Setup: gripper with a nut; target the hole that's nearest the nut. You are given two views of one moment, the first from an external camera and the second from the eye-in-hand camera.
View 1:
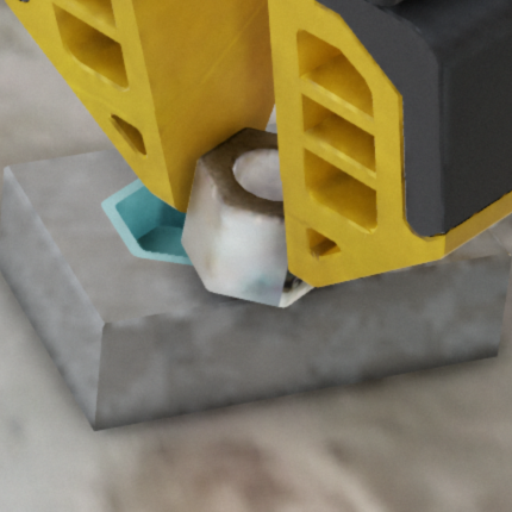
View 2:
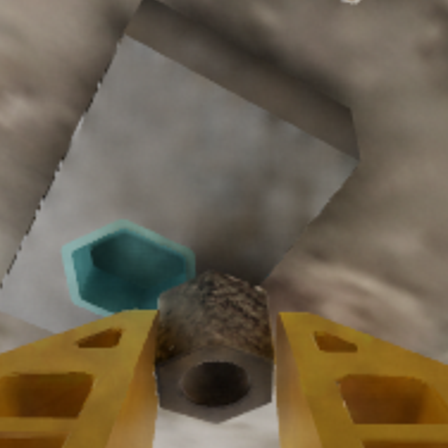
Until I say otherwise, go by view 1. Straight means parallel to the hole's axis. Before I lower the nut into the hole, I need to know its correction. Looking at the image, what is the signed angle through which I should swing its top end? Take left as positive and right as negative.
5°

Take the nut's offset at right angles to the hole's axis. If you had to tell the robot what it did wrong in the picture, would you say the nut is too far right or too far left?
I'd say it's too far right.

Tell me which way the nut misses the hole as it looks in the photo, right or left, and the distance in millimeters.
Right, 9 millimeters

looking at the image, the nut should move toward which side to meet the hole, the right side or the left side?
the left side

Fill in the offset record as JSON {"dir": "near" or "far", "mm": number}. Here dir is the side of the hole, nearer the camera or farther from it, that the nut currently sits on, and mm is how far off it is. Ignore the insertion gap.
{"dir": "near", "mm": 12}

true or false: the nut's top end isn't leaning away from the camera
true

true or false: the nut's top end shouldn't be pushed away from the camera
false
